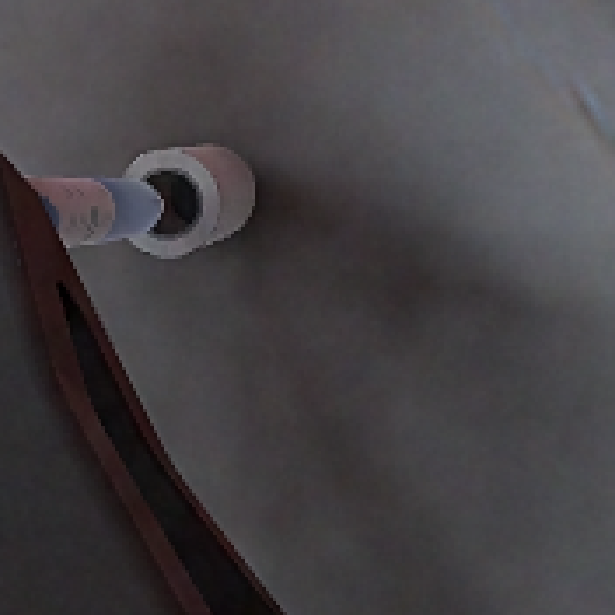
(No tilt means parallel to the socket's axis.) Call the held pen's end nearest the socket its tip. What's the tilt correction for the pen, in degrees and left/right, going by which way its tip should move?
5° right

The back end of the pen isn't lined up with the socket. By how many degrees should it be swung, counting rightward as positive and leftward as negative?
-5°

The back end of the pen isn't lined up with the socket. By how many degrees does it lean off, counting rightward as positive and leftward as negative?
+5°

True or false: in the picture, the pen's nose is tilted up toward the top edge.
False

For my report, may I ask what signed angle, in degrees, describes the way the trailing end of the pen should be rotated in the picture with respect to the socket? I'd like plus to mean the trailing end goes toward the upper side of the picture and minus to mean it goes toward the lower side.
-3°

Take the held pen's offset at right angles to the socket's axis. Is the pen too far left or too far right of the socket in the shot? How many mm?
Left, 2.0 mm

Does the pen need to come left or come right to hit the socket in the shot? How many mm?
Right, 2.0 mm
